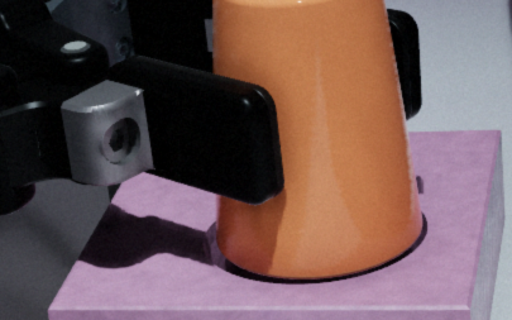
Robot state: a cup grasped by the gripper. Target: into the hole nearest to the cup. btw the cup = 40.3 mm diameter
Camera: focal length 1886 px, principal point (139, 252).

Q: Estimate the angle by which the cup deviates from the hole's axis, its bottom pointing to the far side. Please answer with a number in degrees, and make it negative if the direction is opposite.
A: +1
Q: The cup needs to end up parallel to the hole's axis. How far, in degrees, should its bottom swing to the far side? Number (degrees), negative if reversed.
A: -1
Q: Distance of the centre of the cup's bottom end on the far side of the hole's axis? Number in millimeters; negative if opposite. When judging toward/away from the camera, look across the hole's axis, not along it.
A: -2.2
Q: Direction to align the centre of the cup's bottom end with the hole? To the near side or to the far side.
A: Far side
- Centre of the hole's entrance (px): (314, 232)
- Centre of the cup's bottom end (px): (319, 231)
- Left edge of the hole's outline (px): (202, 243)
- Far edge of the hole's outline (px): (310, 187)
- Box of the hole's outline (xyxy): [203, 186, 427, 284]
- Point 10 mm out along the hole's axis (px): (310, 186)
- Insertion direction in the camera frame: [0.12, 0.90, 0.43]
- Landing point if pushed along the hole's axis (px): (319, 237)
